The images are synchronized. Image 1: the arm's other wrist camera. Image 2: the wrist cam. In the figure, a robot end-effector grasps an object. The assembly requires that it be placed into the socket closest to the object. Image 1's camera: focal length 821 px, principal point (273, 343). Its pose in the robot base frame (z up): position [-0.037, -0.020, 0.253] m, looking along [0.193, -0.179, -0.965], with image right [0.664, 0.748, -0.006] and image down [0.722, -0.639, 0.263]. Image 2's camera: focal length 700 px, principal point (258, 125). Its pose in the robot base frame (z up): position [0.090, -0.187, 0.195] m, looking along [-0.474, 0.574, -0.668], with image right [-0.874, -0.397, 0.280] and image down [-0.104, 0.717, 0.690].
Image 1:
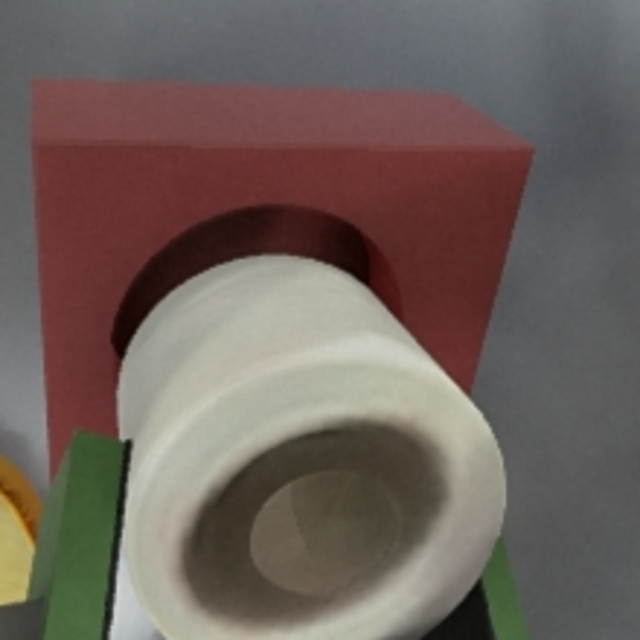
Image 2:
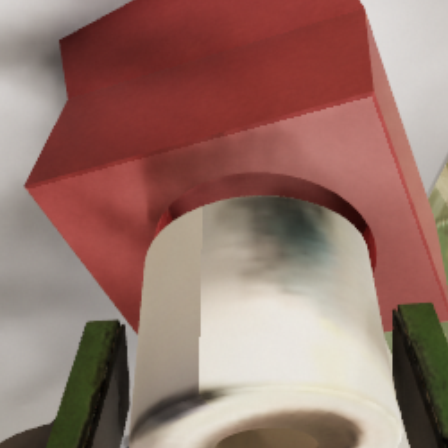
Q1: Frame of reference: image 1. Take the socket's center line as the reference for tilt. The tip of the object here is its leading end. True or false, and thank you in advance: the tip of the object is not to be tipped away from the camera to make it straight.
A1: True

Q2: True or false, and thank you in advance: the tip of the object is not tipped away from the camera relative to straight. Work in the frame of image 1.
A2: False

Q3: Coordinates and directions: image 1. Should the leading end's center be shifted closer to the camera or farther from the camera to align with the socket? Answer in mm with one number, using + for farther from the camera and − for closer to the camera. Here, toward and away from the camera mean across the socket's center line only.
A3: -5

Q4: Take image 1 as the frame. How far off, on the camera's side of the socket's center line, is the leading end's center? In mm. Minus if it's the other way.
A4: -5

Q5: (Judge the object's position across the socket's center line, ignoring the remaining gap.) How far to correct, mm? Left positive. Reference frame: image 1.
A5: -3 mm

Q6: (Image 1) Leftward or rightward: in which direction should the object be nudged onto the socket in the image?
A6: Rightward
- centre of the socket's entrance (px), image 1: (262, 345)
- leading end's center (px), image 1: (265, 393)
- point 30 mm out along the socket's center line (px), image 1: (302, 434)
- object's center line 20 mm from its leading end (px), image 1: (286, 444)
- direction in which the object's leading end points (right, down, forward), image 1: [-0.19, -0.39, 0.90]
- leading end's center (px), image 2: (257, 266)
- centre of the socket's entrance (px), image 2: (264, 256)
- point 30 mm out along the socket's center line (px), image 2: (256, 350)
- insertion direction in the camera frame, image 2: [0.07, -0.60, 0.80]
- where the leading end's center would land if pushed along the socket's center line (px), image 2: (259, 241)
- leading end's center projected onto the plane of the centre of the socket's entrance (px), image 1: (255, 370)
